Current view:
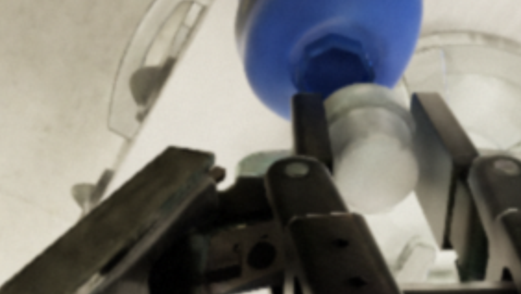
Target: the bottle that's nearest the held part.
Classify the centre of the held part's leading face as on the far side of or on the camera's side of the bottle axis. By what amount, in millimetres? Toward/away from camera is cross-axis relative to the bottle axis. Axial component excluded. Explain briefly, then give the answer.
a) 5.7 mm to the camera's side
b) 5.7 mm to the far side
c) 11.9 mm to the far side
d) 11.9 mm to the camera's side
Leading end at (361, 126), bottle at (335, 79)
Gap along the axis ≈ 4.6 mm
Pushed straight on, it lands at (359, 119)
Its miss has a component of 43.6 px away from the camera
Scale that way ≈ 3.65 px/mm
Offset = 43.6 / 3.65 = 11.9 mm
Answer: c

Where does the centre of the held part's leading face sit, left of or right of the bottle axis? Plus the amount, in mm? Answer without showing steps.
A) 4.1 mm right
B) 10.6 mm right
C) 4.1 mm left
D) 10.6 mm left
A

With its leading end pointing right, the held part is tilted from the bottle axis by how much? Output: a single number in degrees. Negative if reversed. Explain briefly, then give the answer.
Leading end at (361, 126)
20 mm back along its center line: (374, 169)
If it were straight, that would be at (370, 165)
The difference has a component of 3.6 px right
At about 4.5 px/mm, that's 3.6 / 4.5 = 0.8 mm
Its rear end leans asin(0.8 / 20) = 2° that way, so its leading end points left
Answer: -2

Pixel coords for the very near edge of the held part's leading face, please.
(353, 82)

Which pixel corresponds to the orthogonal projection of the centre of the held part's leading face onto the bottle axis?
(336, 86)

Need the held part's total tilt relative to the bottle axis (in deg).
4 degrees
